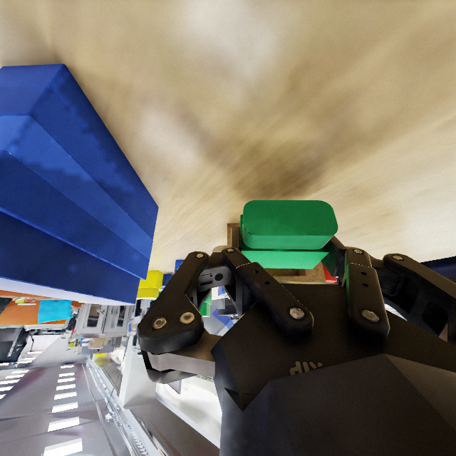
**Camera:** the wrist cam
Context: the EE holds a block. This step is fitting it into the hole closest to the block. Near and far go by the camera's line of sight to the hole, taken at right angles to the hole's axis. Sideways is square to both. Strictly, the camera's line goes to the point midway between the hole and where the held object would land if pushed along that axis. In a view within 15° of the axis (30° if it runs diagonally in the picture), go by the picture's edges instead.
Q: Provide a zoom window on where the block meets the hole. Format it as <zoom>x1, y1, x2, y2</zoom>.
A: <zoom>210, 170, 350, 310</zoom>
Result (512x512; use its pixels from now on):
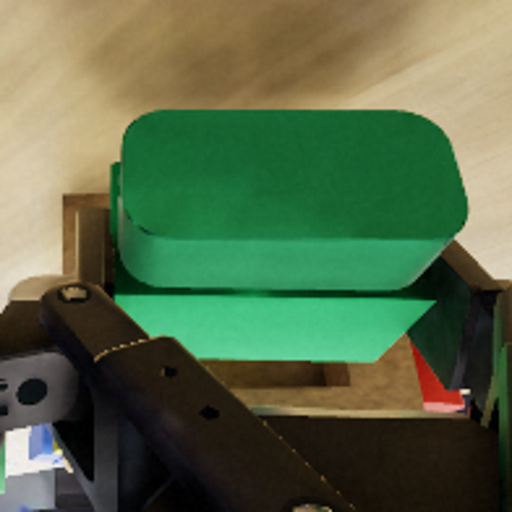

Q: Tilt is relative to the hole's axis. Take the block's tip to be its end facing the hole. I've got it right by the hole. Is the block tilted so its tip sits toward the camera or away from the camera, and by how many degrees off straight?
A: Tip toward the camera, 4°

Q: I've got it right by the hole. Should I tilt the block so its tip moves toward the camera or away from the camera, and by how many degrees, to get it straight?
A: Tip away from the camera, 4°
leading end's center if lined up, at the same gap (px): (253,288)
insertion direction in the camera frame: [0.06, 0.44, 0.90]

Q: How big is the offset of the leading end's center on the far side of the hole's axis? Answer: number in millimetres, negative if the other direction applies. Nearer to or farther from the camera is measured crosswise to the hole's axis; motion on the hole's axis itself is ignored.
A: -4.5

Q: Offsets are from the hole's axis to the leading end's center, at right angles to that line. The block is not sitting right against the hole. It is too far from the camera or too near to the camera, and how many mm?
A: Too near to the camera, by 4.5 mm.
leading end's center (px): (235,298)

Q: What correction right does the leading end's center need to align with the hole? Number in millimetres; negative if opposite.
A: +2.8

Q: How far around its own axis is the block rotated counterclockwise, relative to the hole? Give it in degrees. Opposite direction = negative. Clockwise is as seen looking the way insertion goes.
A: -2

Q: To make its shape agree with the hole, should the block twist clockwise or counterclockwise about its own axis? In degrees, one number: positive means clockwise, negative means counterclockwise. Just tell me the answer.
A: -2
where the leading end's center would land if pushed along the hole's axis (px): (216,341)
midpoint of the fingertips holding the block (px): (244,241)
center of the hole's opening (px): (230,333)
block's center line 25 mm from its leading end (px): (254,254)
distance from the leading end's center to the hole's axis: 5.3 mm
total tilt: 4 degrees
